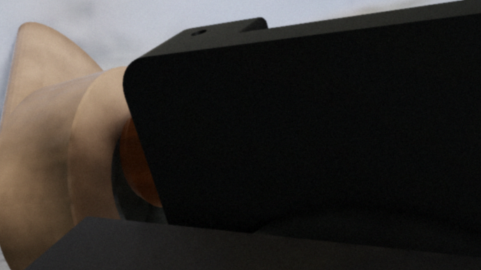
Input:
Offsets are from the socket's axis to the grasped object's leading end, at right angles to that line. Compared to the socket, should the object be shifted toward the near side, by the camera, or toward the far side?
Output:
Toward the far side, 4.5 mm.
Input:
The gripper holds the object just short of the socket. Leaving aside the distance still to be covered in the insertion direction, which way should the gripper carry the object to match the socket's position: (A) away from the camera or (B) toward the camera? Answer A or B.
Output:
A
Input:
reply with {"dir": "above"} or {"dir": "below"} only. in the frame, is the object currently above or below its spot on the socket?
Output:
{"dir": "above"}
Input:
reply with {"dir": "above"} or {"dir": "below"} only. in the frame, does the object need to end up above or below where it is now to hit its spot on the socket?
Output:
{"dir": "below"}
